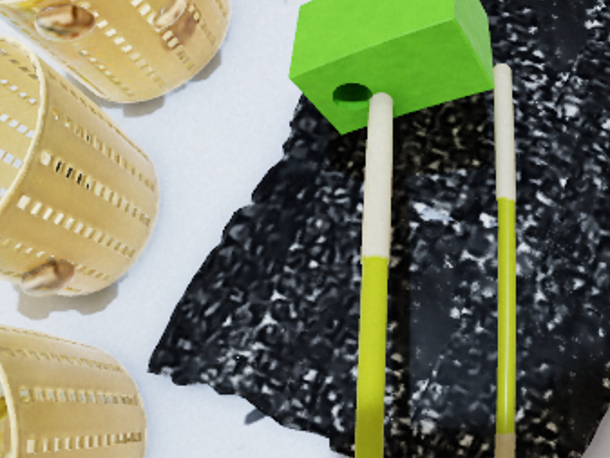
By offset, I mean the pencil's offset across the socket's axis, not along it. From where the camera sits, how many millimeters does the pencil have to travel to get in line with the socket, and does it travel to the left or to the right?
9.0 mm, to the left
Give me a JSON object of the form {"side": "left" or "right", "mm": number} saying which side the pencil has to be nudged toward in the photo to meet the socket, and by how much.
{"side": "left", "mm": 9.0}
